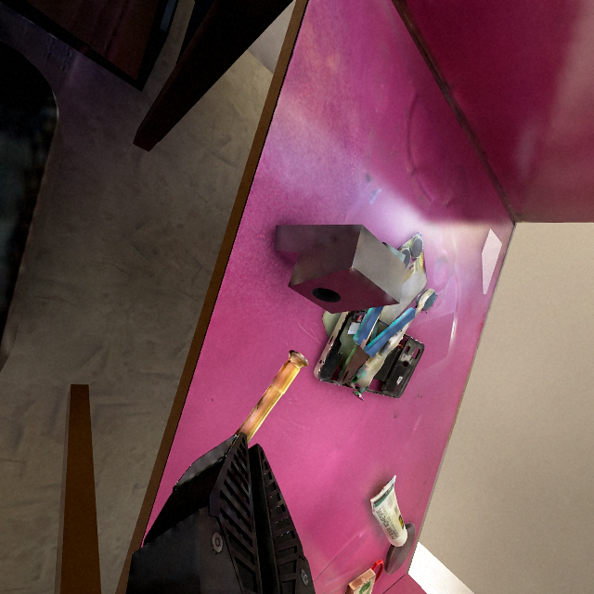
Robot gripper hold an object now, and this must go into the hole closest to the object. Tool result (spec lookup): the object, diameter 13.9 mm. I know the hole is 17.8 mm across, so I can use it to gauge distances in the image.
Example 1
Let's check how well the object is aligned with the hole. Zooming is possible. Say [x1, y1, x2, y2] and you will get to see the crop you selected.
[200, 270, 420, 490]
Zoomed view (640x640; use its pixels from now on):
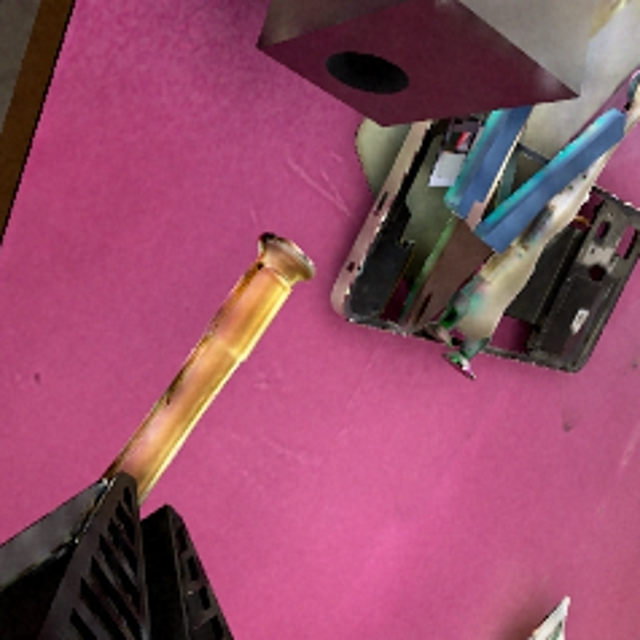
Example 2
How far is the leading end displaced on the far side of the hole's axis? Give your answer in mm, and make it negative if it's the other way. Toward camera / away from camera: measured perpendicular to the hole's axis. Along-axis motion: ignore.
11.1
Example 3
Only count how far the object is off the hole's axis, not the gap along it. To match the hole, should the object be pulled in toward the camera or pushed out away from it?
Pulled in
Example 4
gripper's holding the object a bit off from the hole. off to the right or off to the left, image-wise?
to the left
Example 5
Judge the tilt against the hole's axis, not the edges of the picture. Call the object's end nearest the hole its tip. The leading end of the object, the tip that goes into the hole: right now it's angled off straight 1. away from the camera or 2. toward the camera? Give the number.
1
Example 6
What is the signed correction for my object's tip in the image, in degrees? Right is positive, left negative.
-18°
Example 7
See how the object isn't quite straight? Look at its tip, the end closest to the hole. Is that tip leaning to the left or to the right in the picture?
Right
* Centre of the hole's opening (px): (366, 73)
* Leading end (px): (291, 249)
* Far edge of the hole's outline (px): (361, 90)
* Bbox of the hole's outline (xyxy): [325, 52, 409, 93]
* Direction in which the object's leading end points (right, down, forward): [0.56, -0.70, 0.43]
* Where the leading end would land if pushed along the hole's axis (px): (337, 87)
